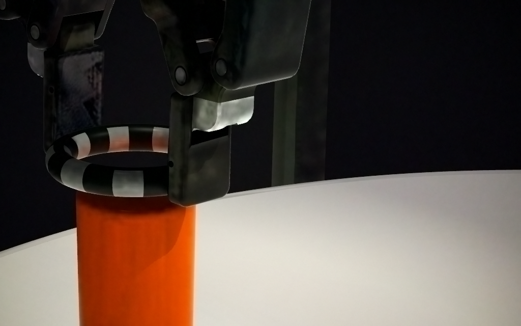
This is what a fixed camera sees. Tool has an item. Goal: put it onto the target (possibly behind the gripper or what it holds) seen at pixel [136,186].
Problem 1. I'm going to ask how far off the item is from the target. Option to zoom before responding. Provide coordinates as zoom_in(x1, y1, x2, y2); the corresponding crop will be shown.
zoom_in(0, 60, 260, 320)
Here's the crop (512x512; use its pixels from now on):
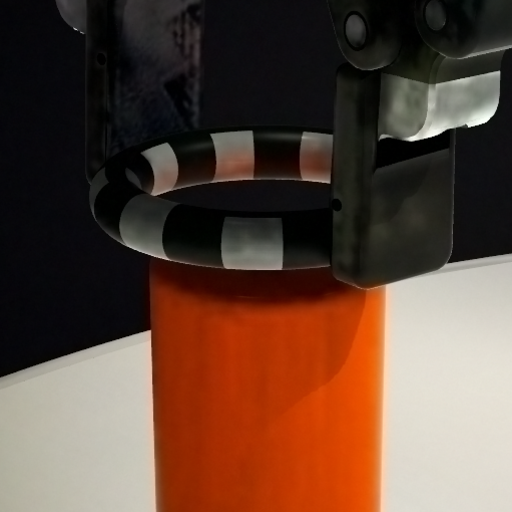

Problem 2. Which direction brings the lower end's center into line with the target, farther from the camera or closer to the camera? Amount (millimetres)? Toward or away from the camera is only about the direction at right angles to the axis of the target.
0.7 mm farther

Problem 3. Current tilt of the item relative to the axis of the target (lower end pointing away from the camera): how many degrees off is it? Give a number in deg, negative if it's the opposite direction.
-4

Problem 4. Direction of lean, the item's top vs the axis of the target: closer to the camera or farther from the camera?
Farther

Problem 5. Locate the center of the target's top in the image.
(268,249)

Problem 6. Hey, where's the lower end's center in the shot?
(267,222)

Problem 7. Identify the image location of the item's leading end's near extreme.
(267,274)

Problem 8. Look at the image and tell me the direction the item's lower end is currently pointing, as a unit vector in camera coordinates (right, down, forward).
[-0.02, 0.96, 0.29]

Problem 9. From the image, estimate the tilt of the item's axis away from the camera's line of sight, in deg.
73

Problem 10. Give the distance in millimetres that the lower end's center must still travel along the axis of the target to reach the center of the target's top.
5.2 mm

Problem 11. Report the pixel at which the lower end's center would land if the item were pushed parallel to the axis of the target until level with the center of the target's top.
(267,250)

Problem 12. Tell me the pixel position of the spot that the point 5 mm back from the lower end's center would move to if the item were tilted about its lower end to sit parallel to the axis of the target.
(267,194)
